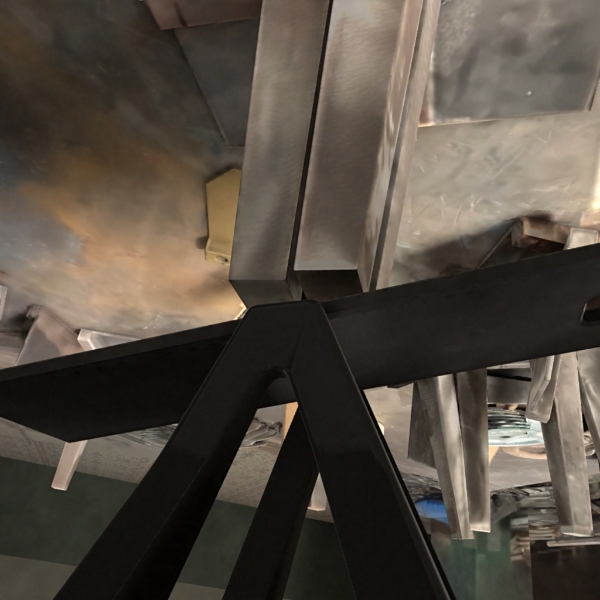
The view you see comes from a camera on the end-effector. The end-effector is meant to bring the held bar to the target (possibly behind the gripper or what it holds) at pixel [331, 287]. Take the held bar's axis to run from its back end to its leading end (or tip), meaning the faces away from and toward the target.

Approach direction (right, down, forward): [0.14, -0.87, 0.48]
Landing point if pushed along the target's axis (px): [315, 276]
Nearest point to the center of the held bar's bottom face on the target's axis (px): [321, 359]
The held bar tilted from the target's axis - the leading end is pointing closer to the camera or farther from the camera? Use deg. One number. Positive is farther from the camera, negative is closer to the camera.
3
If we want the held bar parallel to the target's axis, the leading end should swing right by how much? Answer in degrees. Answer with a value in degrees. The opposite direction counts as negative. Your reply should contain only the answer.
13
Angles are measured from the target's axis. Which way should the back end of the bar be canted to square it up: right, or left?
It should be canted left.
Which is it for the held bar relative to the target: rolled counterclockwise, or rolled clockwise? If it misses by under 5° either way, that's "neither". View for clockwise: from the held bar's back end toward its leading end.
neither
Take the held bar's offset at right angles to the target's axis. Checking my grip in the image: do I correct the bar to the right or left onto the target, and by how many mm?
Right, 4 mm
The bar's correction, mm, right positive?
4 mm
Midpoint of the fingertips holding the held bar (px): [313, 349]
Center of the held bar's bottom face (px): [304, 350]
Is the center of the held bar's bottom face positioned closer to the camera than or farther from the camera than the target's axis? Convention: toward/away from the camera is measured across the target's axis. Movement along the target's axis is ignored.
Closer
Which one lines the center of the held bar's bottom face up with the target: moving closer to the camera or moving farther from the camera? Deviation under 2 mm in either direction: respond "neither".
Farther
